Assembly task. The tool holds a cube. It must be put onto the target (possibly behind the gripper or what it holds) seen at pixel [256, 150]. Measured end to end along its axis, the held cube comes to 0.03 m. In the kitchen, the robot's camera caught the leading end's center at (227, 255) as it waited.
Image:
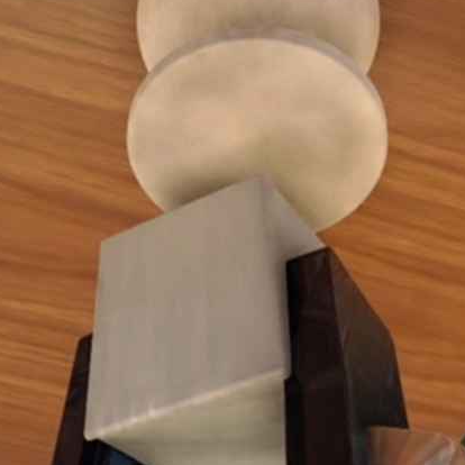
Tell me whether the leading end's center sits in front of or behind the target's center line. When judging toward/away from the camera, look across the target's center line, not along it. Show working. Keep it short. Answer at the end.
Leading end at (227, 255), target at (256, 150)
Gap along the axis ≈ 8.9 mm
Pushed straight on, it lands at (229, 214)
Its miss has a component of 64.8 px away from the viewer
Scale that way ≈ 4.75 px/mm
Offset = 64.8 / 4.75 = 13.6 mm
=> behind

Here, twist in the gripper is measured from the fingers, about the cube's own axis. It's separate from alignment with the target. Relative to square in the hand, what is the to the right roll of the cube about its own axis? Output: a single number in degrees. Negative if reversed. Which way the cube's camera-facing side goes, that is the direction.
0

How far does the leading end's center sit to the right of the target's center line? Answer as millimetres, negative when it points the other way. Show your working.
Leading end at (227, 255), target at (256, 150)
Gap along the axis ≈ 8.9 mm
Pushed straight on, it lands at (229, 214)
Its miss has a component of 25.1 px to the left
Scale that way ≈ 6.23 px/mm
Offset = 25.1 / 6.23 = 4.0 mm
=> -4.0

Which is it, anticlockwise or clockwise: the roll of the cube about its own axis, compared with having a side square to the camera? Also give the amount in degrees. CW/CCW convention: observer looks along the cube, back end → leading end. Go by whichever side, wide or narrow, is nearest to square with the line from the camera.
anticlockwise, 29 degrees

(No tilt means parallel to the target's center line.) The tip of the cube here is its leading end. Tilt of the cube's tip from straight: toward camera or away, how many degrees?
Toward, 8°

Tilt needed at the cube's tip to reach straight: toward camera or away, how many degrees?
Away, 8°
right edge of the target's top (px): (388, 155)
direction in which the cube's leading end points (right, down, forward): [-0.04, -0.63, 0.78]
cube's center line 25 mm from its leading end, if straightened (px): (219, 400)
